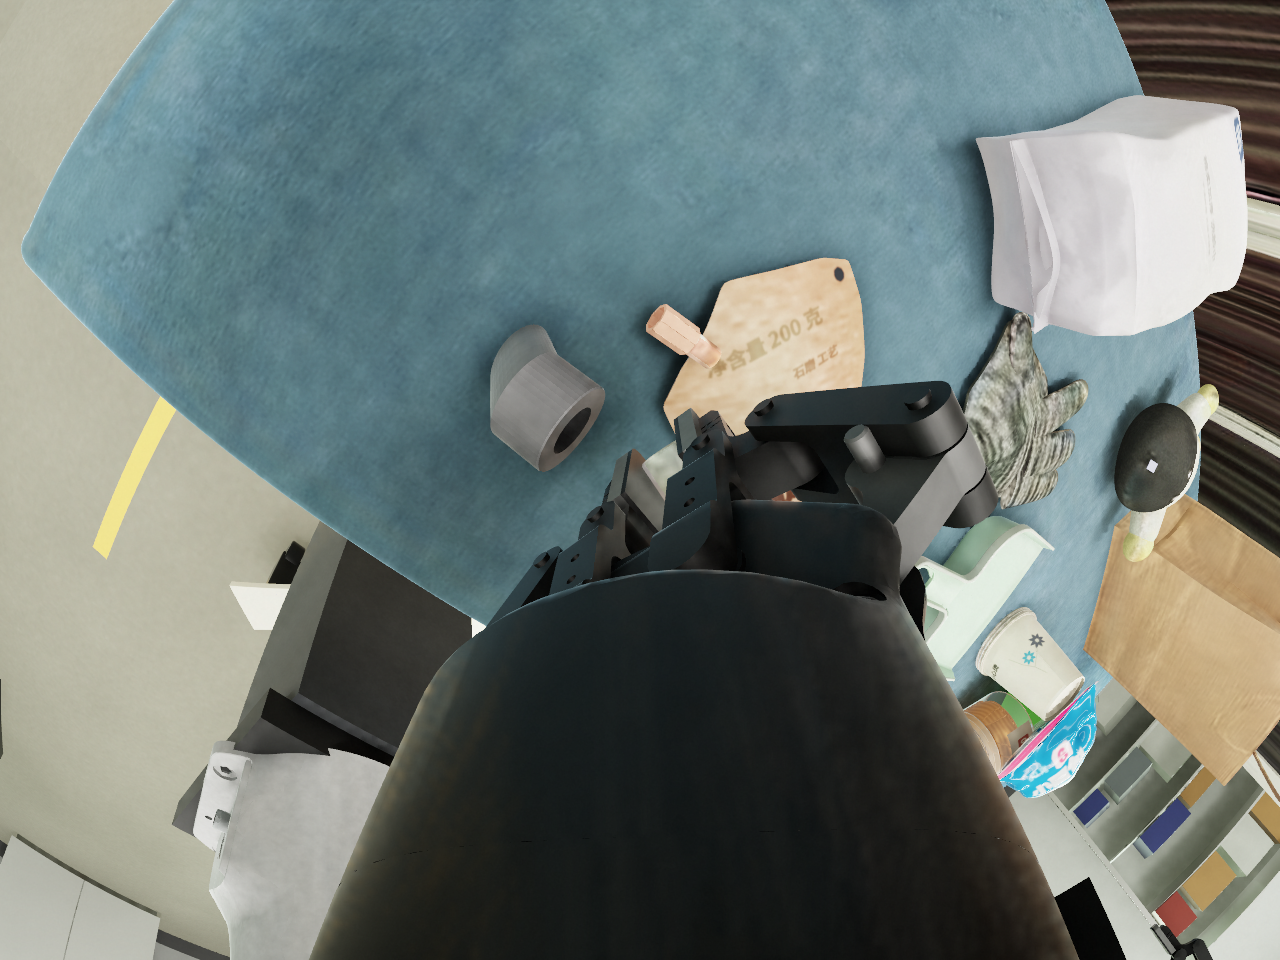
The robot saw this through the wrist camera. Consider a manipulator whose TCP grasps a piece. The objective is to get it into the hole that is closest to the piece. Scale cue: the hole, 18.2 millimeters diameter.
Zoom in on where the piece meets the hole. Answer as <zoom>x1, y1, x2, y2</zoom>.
<zoom>510, 320, 720, 530</zoom>
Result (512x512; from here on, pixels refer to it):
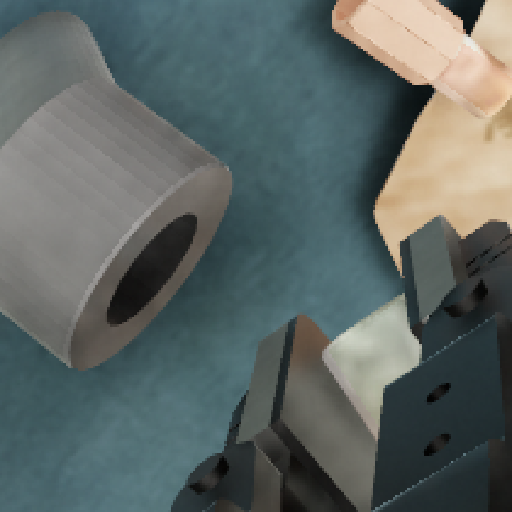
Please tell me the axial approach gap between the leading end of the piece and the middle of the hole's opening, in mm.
26.1 mm
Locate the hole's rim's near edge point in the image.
(134, 259)
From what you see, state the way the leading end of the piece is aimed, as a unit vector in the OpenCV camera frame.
[-0.55, -0.83, 0.05]
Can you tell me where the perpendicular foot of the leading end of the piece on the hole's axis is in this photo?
(308, 390)
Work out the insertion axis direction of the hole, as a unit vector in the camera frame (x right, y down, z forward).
[-0.78, -0.61, 0.13]
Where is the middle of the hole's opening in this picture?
(152, 270)
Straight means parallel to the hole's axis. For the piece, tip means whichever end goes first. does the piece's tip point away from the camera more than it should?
no
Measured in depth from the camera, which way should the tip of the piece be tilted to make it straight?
Away from the camera
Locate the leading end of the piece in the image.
(373, 317)
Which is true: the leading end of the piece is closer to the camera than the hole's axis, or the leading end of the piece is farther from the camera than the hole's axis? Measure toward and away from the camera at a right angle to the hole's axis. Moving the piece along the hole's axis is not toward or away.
Farther
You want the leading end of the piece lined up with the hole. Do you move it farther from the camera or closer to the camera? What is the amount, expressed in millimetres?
Closer, 6.4 mm
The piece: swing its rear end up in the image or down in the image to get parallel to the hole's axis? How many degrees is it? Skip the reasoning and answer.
Up, 19 deg
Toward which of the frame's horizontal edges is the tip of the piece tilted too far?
Toward the top edge
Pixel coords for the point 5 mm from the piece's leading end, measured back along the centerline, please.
(394, 348)
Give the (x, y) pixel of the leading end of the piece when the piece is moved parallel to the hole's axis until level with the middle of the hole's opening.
(220, 202)
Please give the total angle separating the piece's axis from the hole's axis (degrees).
19 deg
